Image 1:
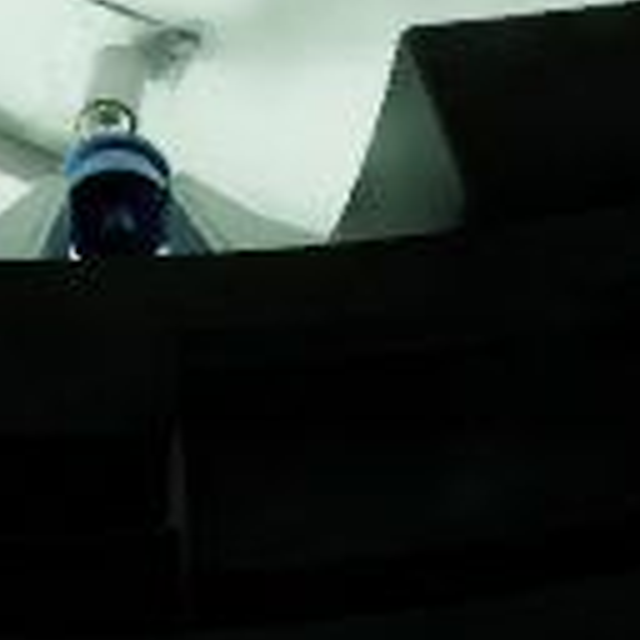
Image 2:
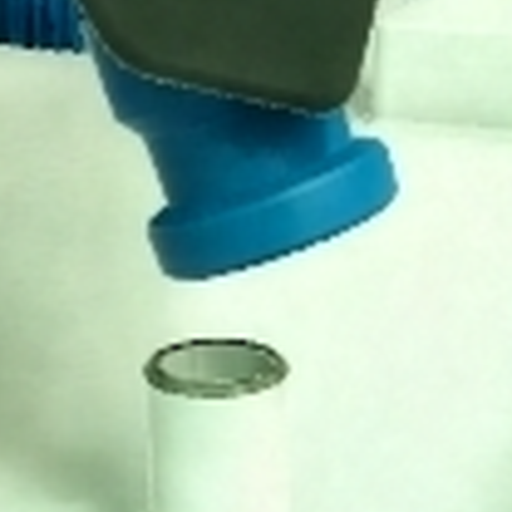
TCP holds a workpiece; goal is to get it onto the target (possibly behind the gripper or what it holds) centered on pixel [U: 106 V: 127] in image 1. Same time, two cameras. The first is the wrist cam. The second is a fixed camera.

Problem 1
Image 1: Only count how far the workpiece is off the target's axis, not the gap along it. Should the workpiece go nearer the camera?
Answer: Yes
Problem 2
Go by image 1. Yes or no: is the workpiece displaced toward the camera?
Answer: No
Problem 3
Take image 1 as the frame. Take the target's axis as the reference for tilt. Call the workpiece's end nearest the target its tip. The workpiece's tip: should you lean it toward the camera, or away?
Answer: toward
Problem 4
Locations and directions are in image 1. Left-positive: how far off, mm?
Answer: -2.7 mm
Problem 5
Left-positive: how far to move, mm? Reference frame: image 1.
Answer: 2.7 mm
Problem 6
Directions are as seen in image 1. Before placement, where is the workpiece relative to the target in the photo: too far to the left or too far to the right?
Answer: It's too far to the right.
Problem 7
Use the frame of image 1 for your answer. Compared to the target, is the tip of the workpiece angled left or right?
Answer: Left.
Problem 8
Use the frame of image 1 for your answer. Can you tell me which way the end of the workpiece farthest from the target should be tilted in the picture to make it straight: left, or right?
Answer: Left
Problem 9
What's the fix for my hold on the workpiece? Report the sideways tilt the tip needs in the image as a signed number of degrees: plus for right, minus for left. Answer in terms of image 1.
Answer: 4°
